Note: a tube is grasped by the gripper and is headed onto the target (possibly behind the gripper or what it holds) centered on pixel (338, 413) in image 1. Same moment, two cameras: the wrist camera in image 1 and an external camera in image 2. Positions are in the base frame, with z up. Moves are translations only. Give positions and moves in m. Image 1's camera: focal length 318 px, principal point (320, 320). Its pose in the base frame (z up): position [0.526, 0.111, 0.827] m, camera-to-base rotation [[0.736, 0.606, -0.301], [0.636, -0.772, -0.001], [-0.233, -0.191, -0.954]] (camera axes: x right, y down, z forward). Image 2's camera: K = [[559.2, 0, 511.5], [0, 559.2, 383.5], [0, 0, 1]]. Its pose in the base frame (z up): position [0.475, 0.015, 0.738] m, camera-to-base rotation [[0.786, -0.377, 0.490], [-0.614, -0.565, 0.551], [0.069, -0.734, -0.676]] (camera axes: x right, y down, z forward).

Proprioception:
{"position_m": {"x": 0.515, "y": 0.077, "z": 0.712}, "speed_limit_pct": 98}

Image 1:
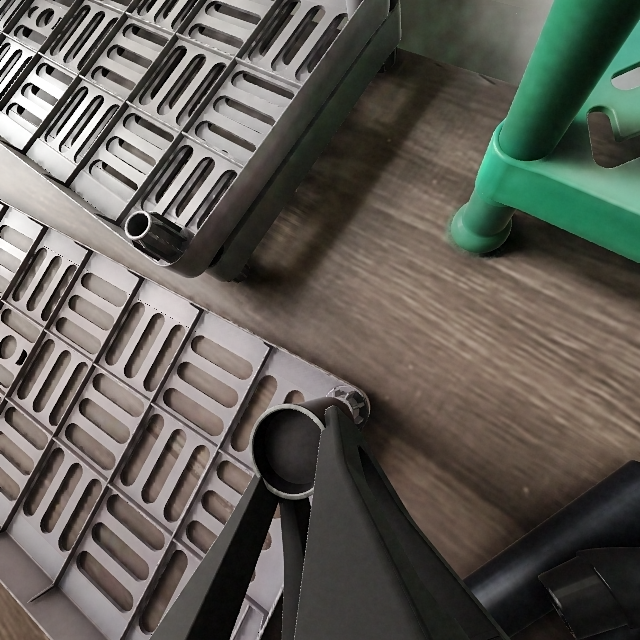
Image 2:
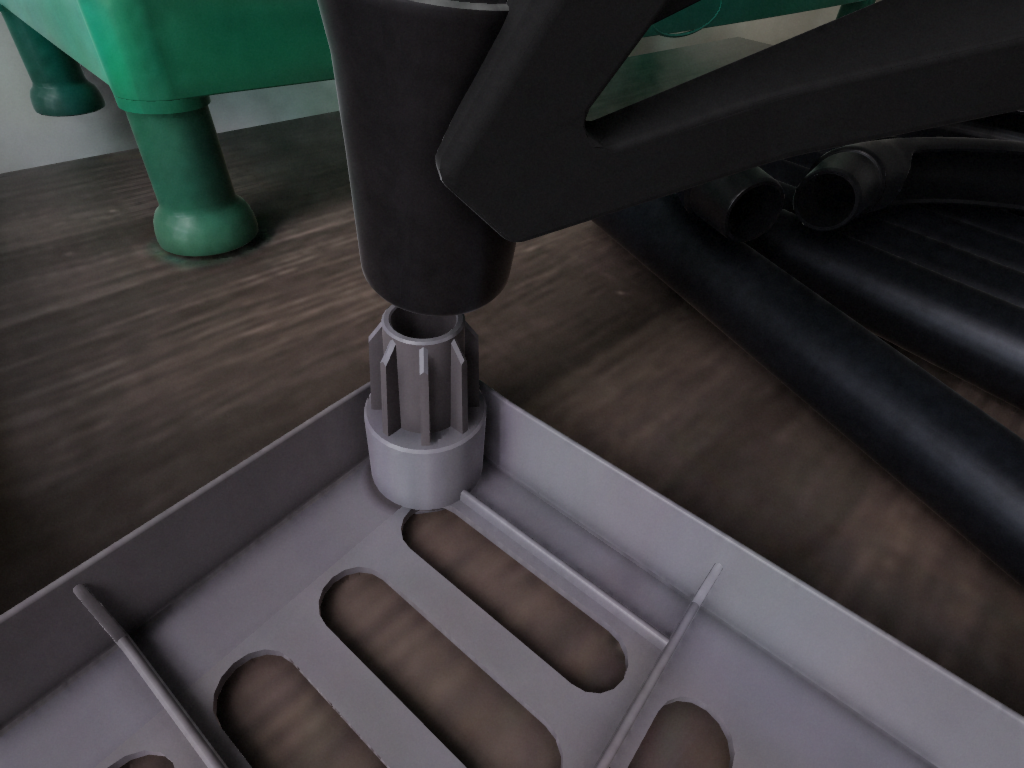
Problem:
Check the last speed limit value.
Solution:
98%

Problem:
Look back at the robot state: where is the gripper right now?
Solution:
{"x": 0.515, "y": 0.077, "z": 0.712}

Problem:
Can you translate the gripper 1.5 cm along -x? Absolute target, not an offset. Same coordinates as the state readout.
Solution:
{"x": 0.500, "y": 0.077, "z": 0.712}

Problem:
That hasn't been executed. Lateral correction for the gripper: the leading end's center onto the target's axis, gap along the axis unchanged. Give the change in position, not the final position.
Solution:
{"x": -0.001, "y": 0.004, "z": 0.000}
